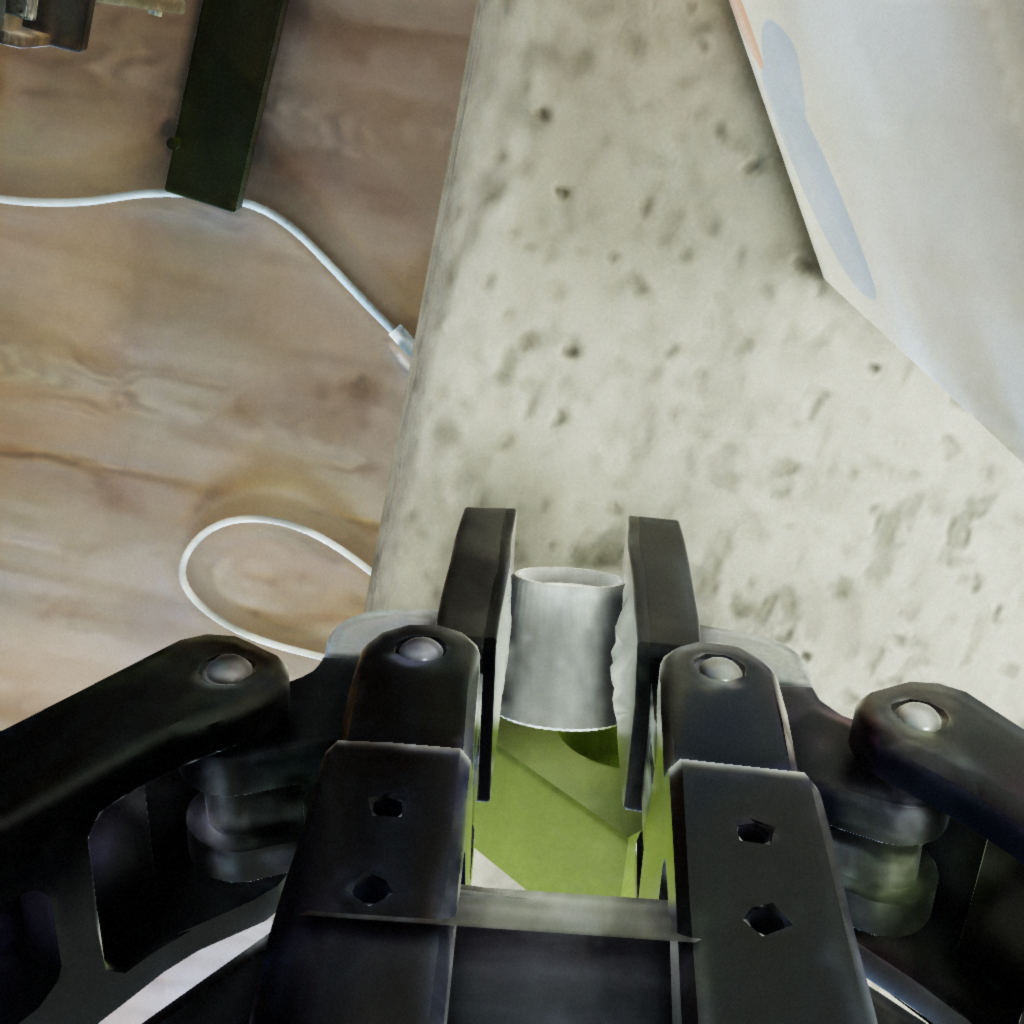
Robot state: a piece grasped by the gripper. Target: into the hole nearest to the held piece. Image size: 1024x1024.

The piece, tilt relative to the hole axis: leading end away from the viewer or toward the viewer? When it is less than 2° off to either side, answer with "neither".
Toward
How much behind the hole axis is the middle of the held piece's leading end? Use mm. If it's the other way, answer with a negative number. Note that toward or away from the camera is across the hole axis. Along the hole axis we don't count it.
-10.8
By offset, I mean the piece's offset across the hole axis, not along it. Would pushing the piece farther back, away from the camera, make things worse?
No
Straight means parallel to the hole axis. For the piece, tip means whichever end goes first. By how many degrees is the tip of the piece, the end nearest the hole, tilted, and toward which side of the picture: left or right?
3° to the right
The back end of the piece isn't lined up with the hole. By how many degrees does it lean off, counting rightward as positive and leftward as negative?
-3°
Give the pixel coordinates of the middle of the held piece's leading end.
[559, 712]
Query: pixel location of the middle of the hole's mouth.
[628, 729]
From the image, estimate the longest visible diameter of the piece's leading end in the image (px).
139
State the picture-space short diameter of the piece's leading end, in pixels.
39
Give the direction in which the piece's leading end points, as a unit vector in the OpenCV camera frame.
[-0.06, 0.99, 0.12]
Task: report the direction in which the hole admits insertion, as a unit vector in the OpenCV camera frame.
[-0.08, 0.93, 0.37]
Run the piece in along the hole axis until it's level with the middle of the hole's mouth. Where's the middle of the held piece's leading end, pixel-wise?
[554, 763]
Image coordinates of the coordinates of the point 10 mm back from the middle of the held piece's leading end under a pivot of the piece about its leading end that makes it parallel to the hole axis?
[566, 644]
